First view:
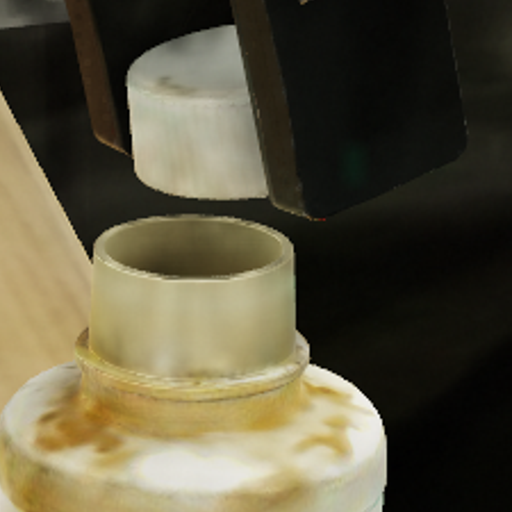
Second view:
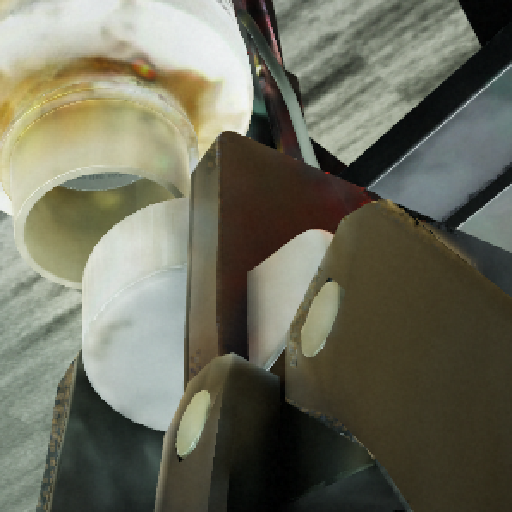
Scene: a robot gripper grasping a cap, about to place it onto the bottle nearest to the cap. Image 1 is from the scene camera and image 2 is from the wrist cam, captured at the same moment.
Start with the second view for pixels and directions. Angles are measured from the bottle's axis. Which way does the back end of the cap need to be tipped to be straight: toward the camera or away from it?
The back end needs to be tipped away from the camera.
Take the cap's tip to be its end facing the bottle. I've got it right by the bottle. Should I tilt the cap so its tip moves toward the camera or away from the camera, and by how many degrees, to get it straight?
Tip toward the camera, 6°
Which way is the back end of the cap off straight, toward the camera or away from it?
Toward the camera, by 6°.
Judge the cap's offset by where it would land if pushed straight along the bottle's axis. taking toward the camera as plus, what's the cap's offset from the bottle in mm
-3.0 mm
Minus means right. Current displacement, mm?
-10.2 mm
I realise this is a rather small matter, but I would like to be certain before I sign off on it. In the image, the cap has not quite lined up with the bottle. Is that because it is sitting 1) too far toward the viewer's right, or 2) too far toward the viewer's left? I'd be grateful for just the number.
1
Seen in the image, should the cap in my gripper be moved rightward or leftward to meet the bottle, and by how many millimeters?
Leftward, 10.2 mm
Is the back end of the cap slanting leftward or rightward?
It slants leftward.
